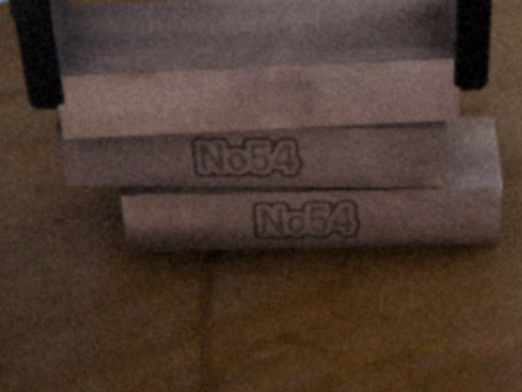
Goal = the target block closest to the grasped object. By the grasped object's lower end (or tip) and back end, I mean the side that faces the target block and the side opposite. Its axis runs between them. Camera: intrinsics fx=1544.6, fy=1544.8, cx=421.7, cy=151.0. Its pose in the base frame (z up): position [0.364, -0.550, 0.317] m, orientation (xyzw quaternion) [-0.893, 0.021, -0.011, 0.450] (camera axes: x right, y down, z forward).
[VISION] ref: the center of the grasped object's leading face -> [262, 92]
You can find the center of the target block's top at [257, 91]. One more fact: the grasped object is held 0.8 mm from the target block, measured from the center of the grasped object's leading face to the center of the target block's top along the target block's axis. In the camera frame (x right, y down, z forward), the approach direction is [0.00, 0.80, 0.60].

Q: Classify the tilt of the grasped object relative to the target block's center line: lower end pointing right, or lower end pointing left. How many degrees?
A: 1° left

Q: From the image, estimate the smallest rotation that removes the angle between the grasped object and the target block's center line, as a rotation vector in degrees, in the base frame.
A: [-1, -1, 0]

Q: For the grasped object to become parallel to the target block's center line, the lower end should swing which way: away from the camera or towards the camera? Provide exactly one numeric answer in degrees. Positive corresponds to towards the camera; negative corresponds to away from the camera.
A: 1

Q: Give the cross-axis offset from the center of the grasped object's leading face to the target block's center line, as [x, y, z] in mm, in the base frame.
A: [-1.0, 1.8, 0.0]

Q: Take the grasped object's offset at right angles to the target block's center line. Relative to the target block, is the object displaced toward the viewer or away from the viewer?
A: Toward the viewer

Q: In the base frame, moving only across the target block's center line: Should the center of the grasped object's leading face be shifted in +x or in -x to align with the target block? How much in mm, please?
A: 1 mm -x

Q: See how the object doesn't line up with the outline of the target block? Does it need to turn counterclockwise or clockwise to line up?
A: clockwise

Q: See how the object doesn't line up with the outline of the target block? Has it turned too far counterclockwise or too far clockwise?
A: counterclockwise

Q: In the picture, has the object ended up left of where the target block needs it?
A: No

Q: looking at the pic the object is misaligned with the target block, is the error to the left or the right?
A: to the right
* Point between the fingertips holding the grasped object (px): [262, 104]
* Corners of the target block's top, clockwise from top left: [78, 55], [449, 57], [449, 129], [53, 126]
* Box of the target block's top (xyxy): [53, 55, 449, 129]
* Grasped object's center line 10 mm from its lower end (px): [259, 50]
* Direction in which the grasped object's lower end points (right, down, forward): [-0.01, 0.79, 0.61]
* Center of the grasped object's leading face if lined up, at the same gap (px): [257, 87]
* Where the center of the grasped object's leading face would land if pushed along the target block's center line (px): [262, 96]
